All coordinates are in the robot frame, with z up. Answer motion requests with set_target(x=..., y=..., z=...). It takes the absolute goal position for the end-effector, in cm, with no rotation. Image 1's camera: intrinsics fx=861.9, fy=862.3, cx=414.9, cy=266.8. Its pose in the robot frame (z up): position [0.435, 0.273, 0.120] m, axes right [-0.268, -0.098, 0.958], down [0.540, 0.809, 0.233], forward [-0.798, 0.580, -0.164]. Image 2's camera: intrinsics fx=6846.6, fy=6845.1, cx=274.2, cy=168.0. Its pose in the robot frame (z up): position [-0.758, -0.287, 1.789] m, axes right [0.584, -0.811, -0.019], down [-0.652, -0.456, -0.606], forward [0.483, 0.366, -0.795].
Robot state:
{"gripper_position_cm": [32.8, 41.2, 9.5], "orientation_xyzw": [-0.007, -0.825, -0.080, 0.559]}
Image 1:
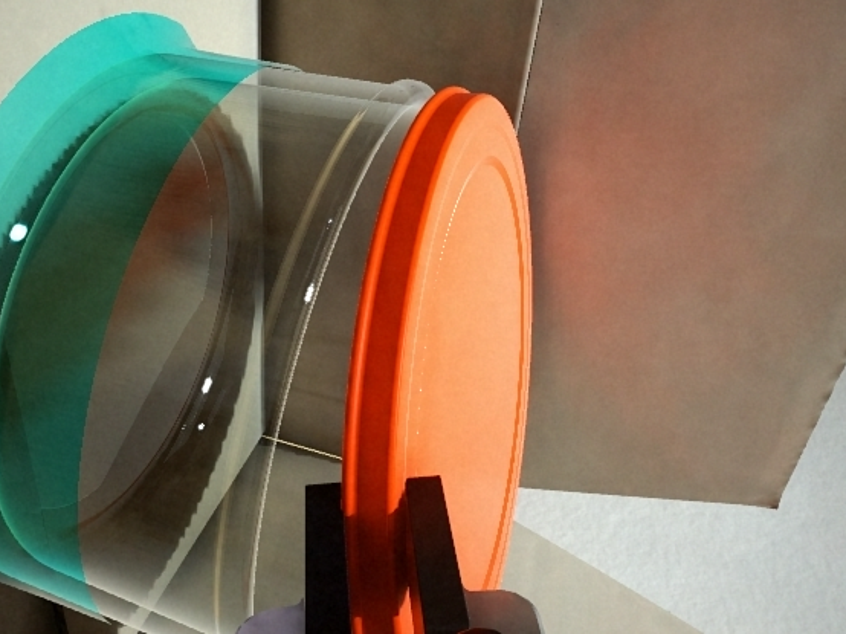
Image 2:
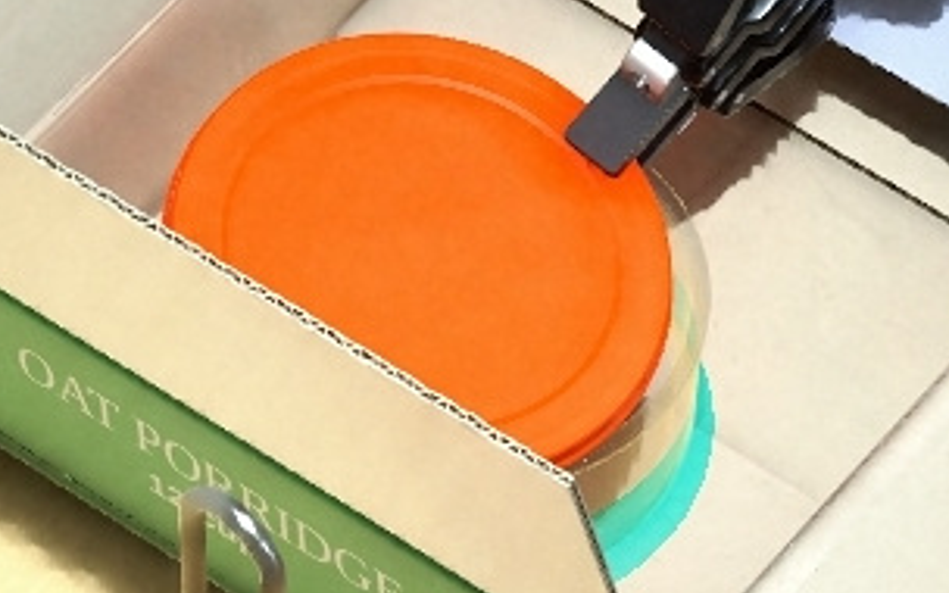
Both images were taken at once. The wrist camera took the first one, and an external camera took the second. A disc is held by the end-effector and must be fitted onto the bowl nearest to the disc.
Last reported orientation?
[-0.007, -0.825, -0.080, 0.559]
